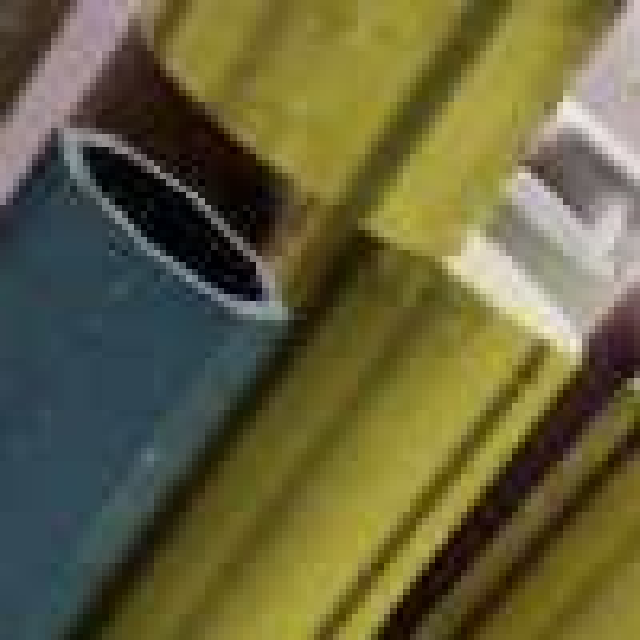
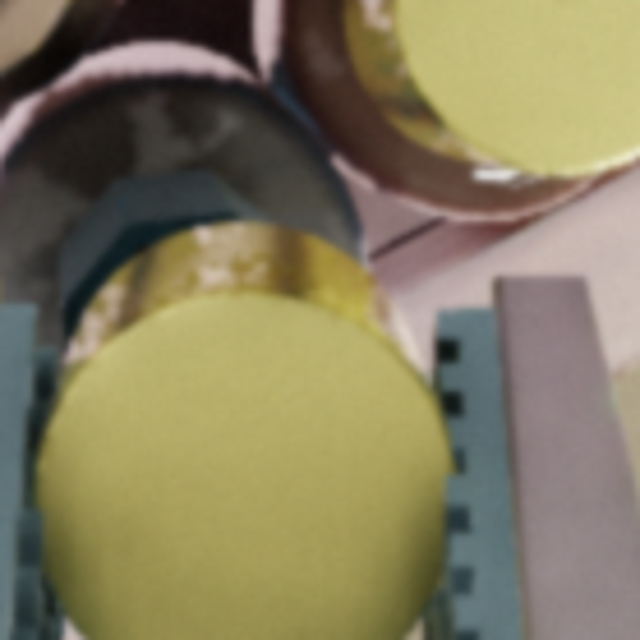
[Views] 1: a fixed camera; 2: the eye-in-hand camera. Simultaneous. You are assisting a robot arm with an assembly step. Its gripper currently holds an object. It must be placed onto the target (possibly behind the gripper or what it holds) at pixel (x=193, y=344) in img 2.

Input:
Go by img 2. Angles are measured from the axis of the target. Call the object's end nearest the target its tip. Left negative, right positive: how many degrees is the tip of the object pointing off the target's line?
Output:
3°
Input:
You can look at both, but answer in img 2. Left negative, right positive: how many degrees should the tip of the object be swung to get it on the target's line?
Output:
-3°
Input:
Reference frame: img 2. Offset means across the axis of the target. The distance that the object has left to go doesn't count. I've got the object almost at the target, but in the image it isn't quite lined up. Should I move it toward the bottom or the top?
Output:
top
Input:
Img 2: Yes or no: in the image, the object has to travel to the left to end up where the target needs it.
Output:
Yes
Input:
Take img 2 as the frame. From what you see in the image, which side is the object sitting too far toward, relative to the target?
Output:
The right
